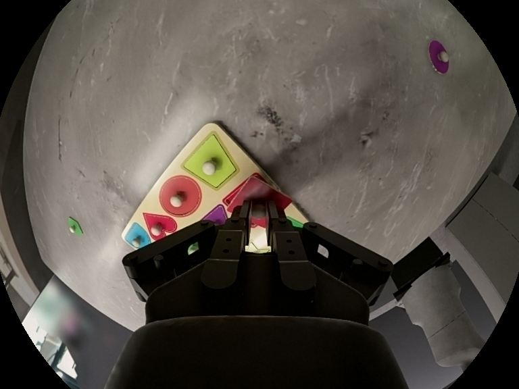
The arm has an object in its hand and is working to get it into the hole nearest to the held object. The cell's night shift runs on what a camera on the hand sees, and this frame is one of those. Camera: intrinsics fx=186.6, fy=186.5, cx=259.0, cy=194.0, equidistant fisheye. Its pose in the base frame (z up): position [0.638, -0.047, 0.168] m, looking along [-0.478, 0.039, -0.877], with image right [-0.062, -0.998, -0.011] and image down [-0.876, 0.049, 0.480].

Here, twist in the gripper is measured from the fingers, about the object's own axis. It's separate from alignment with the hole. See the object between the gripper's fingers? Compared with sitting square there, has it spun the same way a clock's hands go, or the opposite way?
It has spun the same way as a clock's hands, by 32°.
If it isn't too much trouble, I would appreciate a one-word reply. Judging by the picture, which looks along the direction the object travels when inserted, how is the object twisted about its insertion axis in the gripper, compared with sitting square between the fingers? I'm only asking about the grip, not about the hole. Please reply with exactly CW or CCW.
CW
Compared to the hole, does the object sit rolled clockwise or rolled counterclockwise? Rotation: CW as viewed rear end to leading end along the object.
Counterclockwise
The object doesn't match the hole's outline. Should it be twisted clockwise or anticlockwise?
clockwise
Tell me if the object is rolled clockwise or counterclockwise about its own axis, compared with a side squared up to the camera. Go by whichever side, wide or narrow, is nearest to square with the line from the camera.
Clockwise
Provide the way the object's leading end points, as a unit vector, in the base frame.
[0.15, -0.01, -0.99]
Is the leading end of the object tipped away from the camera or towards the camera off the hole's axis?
Towards
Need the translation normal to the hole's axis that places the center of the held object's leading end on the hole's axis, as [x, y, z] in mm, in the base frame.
[-13.4, 5.8, 0.0]
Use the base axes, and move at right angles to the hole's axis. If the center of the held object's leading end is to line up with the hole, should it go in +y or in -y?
+y
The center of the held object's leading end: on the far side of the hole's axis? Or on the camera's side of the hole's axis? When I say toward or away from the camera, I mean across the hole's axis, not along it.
Camera's side
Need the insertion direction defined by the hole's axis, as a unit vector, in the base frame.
[0.00, 0.00, -1.00]
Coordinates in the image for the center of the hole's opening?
(254,202)
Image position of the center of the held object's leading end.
(258,203)
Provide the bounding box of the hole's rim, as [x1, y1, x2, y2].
[224, 174, 284, 226]
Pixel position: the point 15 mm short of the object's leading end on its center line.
(258,215)
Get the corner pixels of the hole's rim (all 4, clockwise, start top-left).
(224,201), (256,174), (284,204), (253,226)
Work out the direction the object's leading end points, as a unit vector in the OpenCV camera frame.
[0.01, -0.61, 0.79]
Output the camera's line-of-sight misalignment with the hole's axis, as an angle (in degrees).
31 degrees
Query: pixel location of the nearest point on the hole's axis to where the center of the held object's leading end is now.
(253,216)
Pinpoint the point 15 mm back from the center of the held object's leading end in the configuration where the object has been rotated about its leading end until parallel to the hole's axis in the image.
(258,213)
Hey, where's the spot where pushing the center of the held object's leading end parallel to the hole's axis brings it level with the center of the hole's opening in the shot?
(259,190)
